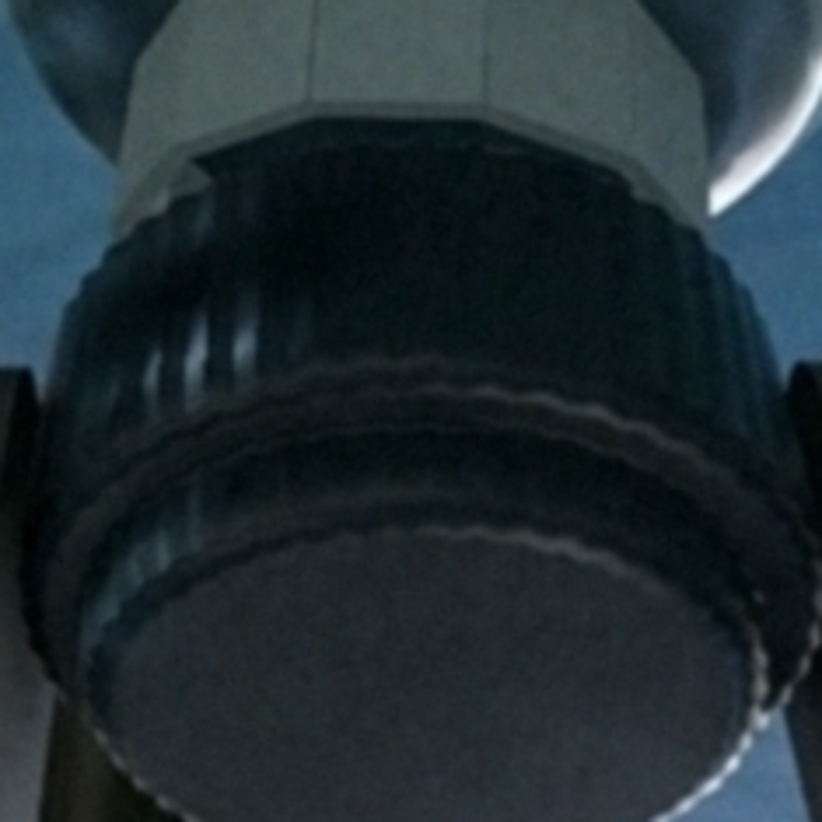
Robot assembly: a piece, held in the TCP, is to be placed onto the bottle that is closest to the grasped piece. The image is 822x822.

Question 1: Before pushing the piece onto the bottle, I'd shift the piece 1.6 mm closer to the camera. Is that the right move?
Not yet. Swing the piece's rear end 5° left and 12° farther from the camera, pivoting on its leading end. Then make that move, and slide it straight on.
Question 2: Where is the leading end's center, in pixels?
(403, 399)
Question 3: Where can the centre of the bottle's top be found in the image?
(407, 278)
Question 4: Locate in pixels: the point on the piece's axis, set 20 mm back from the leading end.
(423, 717)
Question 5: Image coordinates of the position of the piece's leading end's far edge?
(399, 612)
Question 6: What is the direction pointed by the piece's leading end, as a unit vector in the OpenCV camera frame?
[0.05, -0.61, 0.79]
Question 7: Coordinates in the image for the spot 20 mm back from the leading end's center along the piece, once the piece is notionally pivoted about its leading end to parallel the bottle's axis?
(386, 753)
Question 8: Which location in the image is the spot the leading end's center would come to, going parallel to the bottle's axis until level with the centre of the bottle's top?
(409, 292)
